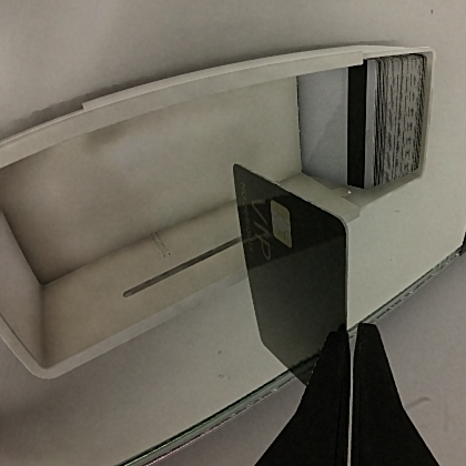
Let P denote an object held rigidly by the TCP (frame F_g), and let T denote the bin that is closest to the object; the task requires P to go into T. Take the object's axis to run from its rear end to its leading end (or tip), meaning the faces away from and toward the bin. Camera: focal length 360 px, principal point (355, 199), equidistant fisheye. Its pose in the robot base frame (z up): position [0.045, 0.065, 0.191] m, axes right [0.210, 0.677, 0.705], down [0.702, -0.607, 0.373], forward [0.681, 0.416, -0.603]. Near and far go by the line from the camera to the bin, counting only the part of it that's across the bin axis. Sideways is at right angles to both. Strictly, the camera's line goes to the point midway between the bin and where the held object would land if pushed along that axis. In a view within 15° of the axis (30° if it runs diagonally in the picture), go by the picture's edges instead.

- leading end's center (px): (247, 267)

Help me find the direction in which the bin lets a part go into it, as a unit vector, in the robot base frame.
[0.00, 0.00, -1.00]

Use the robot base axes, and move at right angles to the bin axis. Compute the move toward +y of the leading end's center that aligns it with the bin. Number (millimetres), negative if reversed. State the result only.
+33.9
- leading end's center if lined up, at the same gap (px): (307, 204)

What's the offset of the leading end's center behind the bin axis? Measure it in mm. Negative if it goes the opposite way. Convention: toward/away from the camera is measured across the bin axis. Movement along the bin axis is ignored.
-4.6

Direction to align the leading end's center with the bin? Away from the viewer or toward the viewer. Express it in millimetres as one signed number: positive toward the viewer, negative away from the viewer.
-4.6

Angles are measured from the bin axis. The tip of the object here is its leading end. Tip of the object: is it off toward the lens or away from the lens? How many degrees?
Away from the lens, 2.5°
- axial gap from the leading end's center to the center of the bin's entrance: 32.7 mm
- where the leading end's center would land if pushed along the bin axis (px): (210, 230)

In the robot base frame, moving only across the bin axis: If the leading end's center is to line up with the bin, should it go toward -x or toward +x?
-x

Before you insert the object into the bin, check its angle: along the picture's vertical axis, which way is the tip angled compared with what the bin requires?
Down

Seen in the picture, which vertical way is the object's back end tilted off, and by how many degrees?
Up, 2.1°
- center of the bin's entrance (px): (263, 176)
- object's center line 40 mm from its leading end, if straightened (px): (314, 330)

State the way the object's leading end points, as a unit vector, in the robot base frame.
[0.05, -0.02, -1.00]

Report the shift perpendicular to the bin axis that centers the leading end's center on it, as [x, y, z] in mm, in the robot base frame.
[-5.1, 33.9, 0.0]
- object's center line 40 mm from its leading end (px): (314, 325)
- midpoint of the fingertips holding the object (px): (343, 345)

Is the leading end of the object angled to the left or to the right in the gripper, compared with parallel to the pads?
left
